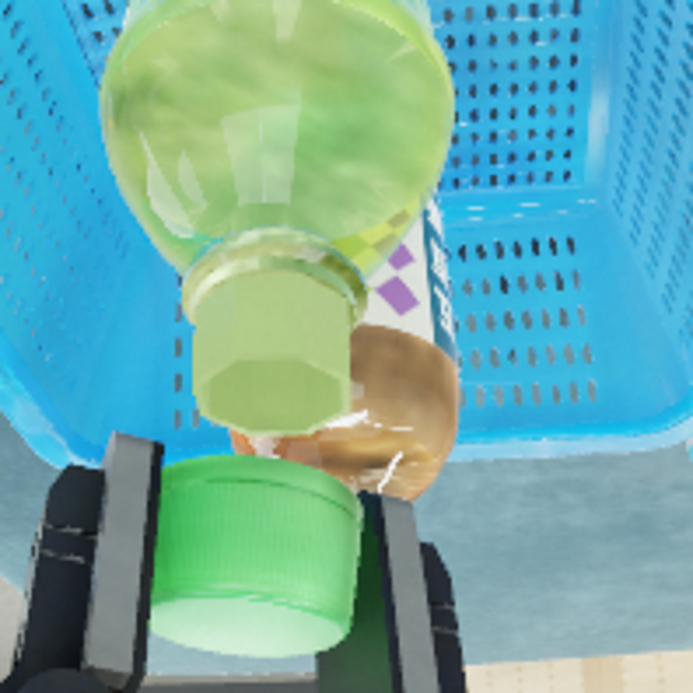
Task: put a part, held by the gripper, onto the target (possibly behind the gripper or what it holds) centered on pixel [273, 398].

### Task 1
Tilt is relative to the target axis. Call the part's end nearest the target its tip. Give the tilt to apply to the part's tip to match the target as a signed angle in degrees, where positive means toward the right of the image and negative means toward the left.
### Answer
-3°
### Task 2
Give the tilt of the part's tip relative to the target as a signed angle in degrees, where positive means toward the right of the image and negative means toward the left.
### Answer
+3°
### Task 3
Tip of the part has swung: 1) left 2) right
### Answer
2
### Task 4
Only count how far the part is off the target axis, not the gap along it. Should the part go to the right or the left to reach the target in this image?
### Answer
The right
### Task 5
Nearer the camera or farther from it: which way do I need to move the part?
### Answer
Farther from it.
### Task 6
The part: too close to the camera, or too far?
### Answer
Too close
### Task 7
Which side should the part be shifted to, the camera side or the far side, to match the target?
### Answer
The far side, 2 mm.
